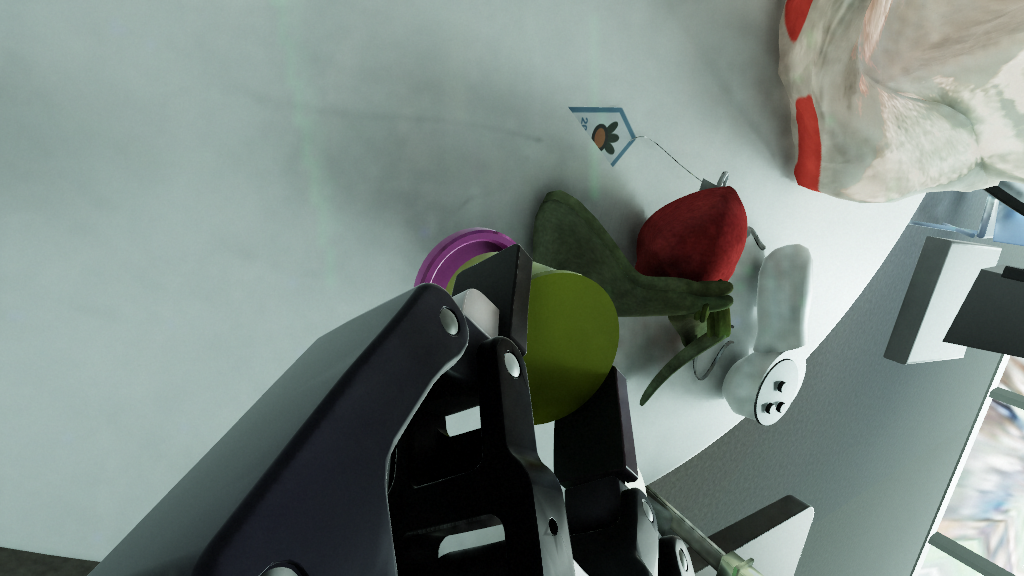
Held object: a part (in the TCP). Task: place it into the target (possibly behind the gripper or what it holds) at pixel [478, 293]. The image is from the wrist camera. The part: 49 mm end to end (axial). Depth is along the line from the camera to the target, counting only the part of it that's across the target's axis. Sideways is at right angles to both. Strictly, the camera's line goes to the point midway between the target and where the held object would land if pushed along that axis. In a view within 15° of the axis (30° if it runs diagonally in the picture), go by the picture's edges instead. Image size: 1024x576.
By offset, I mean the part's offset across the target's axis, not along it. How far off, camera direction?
3.0 mm too close to the camera.

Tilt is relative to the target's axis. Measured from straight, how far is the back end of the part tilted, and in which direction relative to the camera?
8°, toward the camera

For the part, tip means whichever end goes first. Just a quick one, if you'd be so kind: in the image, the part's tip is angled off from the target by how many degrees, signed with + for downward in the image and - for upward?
-4°

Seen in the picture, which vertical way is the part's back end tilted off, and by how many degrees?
Down, 4°
